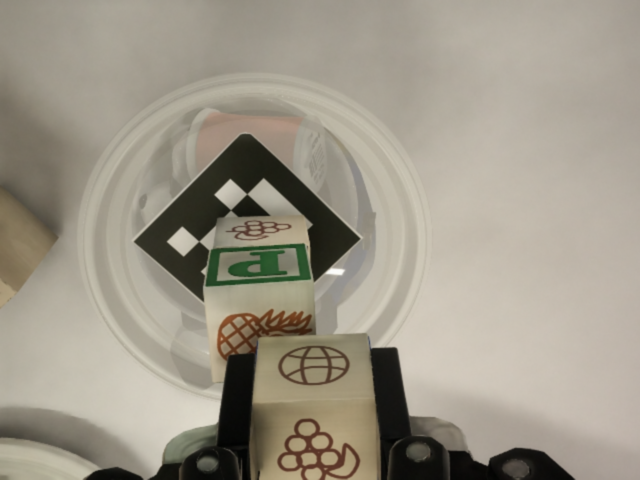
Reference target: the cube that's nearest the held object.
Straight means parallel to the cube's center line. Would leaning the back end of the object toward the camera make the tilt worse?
No
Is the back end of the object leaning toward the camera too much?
No
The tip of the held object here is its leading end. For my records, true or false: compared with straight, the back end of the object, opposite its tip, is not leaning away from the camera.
False
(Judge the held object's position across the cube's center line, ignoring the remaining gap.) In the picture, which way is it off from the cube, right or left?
right
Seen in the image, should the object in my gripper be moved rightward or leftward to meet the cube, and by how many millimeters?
Leftward, 13.2 mm
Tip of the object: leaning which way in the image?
Right
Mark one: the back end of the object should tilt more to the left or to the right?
right
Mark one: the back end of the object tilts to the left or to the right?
left
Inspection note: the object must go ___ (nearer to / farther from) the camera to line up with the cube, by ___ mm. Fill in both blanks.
Nearer to, 13.4 mm
